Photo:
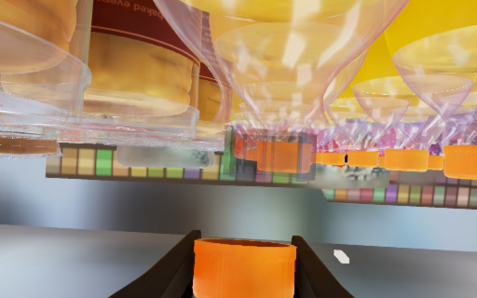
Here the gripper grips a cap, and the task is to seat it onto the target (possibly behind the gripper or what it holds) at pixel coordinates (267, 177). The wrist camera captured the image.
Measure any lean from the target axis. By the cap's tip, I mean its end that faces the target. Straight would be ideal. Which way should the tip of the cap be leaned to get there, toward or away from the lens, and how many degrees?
Toward the lens, 11.1°
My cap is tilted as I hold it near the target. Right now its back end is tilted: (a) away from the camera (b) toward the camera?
b
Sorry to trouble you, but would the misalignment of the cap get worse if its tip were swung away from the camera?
Yes
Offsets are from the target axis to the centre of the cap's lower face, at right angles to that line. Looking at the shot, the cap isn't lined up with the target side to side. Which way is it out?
Left
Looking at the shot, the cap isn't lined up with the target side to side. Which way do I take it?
Right
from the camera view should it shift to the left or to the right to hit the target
to the right
